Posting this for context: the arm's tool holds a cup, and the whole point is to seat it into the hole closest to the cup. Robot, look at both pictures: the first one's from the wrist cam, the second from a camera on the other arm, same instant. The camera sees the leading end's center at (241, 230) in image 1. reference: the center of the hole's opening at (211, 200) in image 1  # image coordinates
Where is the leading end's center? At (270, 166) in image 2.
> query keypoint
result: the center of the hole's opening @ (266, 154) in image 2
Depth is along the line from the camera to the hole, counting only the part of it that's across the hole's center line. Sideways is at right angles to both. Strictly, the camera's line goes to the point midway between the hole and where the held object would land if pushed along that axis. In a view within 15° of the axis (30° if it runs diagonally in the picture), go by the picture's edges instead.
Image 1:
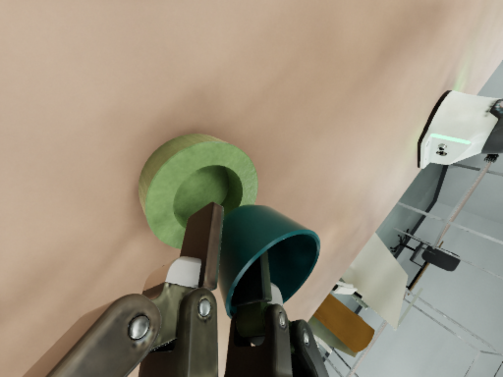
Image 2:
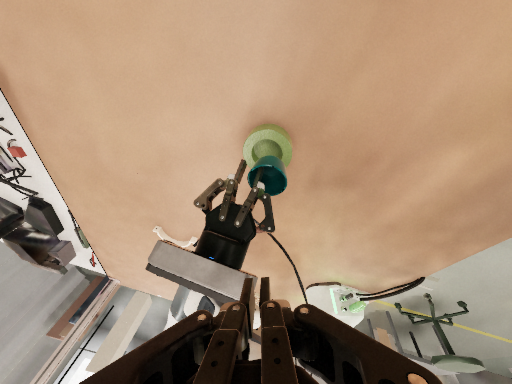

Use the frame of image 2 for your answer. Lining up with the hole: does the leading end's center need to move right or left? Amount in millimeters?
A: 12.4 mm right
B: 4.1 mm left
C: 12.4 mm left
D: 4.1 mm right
C
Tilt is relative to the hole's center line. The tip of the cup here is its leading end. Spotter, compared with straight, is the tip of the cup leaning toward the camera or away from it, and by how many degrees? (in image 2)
Toward the camera, 5°
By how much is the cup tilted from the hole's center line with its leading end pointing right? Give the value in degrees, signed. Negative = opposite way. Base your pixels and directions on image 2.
+1
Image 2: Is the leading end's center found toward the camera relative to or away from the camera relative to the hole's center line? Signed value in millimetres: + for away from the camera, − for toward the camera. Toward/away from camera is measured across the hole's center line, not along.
+2.8
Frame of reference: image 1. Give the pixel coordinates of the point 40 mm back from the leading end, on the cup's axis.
(274, 272)
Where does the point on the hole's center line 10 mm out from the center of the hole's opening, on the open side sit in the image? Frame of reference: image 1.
(217, 206)
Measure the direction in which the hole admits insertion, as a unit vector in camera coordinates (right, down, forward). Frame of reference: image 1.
[-0.58, -0.38, 0.72]
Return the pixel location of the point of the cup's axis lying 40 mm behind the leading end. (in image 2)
(267, 179)
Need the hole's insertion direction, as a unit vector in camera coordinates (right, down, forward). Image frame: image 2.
[0.17, -0.62, 0.77]
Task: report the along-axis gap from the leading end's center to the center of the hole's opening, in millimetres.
34.1 mm
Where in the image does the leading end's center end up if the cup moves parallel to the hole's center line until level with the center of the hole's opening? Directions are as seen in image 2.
(272, 157)
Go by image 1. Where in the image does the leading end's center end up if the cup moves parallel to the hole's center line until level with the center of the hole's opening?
(219, 209)
